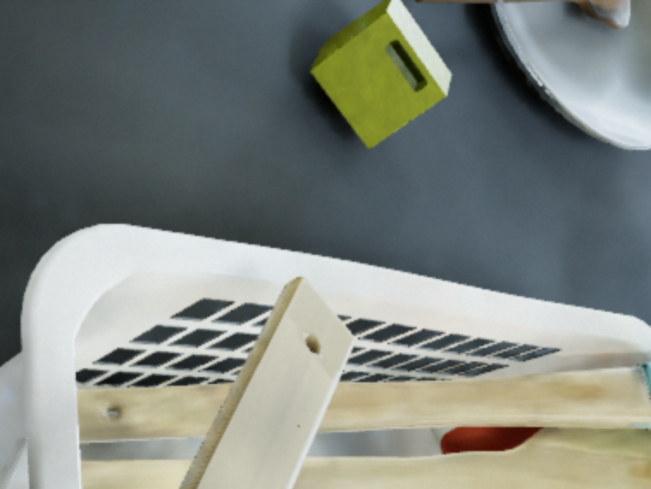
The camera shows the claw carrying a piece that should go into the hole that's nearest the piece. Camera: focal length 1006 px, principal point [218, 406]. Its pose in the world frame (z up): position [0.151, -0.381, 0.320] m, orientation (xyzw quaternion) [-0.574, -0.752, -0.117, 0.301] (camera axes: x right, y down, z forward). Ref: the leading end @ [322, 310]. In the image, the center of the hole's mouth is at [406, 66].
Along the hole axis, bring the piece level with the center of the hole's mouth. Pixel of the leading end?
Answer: [408, 60]
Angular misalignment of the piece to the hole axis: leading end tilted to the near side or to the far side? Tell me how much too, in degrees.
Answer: Near side, 1 deg
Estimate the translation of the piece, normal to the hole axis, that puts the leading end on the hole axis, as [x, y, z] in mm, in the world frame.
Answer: [1.5, 1.0, -2.1]
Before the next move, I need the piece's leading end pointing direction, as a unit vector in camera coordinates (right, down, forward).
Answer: [0.33, -0.55, 0.77]
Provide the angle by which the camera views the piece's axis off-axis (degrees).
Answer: 32 deg
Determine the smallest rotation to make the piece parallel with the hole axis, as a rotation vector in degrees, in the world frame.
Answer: [-3, -3, 3]
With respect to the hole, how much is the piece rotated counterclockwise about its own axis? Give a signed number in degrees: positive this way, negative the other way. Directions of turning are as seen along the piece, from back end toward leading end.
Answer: 1
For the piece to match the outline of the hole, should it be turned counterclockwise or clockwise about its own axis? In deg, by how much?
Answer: Clockwise, 1 deg
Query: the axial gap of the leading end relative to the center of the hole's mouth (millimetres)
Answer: 221.3 mm
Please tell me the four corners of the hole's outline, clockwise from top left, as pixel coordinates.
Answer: [383, 47], [396, 37], [429, 84], [415, 93]
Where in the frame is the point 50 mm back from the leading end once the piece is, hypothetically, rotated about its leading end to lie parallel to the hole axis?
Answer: [284, 421]
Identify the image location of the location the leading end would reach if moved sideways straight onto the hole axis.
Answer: [319, 319]
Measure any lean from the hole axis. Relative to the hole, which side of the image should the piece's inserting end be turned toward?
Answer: Left
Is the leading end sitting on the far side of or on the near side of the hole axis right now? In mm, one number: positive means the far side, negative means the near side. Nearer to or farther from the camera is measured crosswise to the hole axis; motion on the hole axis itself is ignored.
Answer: -2.7
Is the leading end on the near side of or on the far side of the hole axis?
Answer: Near side
